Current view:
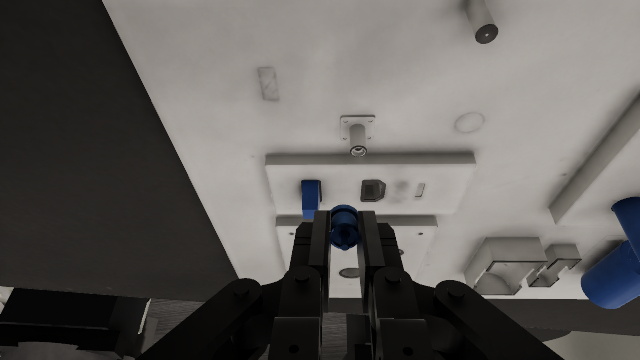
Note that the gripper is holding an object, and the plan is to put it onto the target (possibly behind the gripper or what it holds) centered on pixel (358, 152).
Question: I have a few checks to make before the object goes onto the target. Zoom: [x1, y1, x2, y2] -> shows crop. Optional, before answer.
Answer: [230, 120, 410, 300]
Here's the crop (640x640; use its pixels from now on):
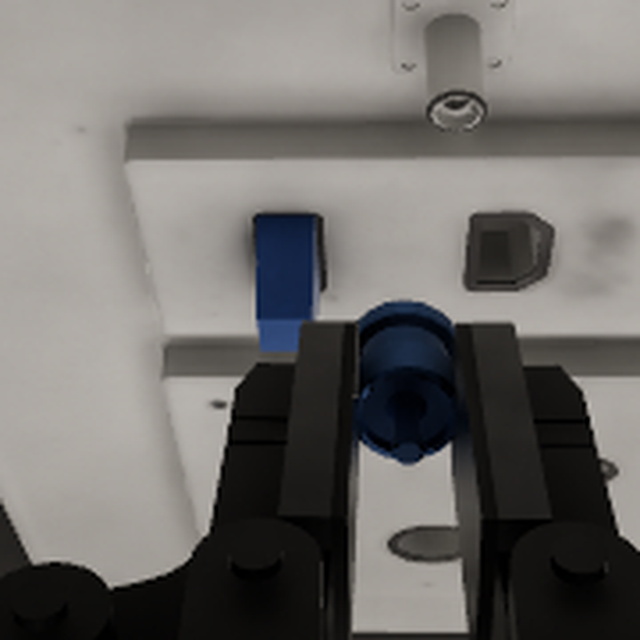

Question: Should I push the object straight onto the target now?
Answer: No. Swing the object's back end 26° away from the camera, pivoting on its leading end. Move the object 8 mm right and 5 mm towards the camera. Then slide it straight on.

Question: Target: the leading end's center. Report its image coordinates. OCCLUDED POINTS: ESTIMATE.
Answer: (403, 346)

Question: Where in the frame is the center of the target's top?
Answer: (457, 113)

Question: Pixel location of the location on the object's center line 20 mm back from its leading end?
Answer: (406, 441)

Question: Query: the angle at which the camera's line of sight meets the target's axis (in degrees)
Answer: 49°

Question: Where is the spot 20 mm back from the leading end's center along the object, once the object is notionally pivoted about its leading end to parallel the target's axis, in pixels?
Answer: (406, 492)

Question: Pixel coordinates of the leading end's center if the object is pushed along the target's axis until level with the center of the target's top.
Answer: (399, 137)

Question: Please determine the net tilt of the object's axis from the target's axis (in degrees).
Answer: 26°
